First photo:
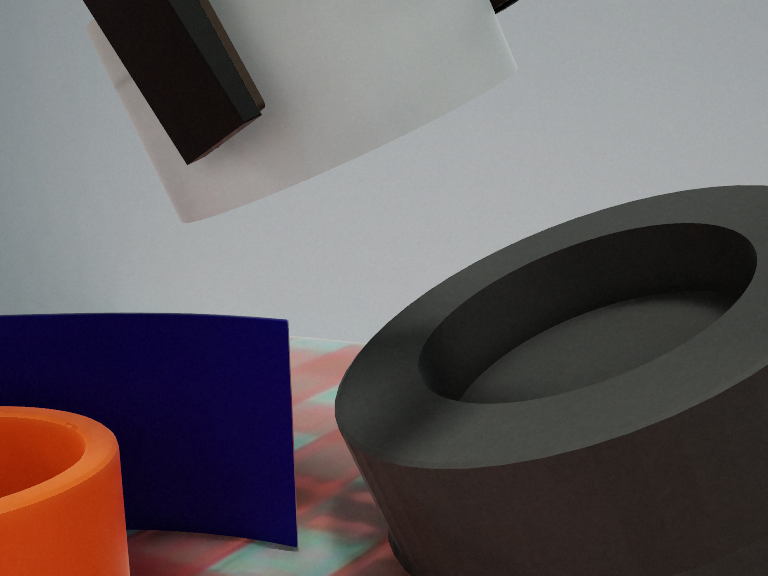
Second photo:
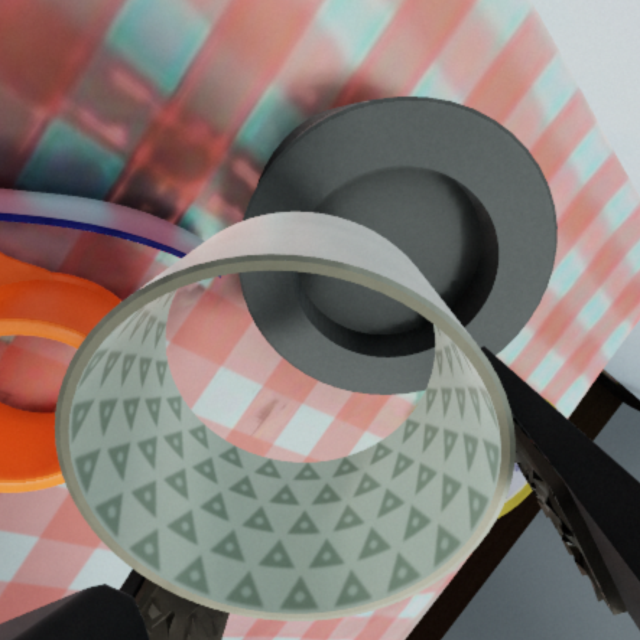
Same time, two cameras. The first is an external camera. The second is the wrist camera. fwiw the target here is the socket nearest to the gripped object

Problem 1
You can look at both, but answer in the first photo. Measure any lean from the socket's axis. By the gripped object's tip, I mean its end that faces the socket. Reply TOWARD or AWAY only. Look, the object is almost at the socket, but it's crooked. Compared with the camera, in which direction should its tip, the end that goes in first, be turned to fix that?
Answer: AWAY

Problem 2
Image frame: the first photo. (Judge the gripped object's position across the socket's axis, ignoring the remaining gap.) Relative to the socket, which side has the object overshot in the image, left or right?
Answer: Left

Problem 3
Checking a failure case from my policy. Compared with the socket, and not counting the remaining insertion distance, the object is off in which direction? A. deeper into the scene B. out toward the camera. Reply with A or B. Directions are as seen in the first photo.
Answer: B

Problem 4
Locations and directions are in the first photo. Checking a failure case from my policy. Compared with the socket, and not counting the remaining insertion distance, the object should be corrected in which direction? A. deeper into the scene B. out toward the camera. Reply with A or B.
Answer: A
